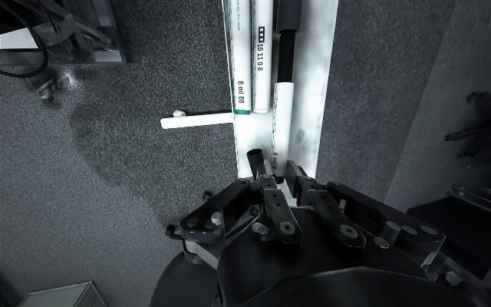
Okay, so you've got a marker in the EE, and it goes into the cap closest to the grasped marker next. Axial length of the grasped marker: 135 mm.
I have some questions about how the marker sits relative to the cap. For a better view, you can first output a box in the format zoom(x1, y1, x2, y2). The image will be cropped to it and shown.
zoom(250, 10, 350, 110)
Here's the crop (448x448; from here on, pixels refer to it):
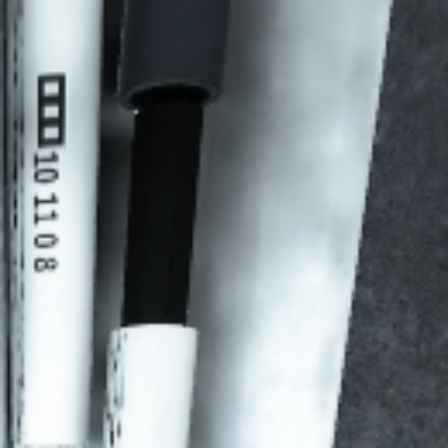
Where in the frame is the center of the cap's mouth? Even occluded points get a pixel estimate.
(169, 95)
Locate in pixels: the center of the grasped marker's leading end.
(168, 117)
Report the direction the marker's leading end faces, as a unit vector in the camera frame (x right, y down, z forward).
[0.02, -0.97, -0.24]
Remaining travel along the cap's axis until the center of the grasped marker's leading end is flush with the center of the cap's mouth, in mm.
4 mm
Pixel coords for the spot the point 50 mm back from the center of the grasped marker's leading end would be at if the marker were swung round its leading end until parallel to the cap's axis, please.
(141, 393)
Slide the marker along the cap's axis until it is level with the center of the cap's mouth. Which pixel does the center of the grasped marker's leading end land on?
(171, 91)
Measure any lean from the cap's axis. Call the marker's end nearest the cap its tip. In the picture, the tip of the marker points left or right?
left
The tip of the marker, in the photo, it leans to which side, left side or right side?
left
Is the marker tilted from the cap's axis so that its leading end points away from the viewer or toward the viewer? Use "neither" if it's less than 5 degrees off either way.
away
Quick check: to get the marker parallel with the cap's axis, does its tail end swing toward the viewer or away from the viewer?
away
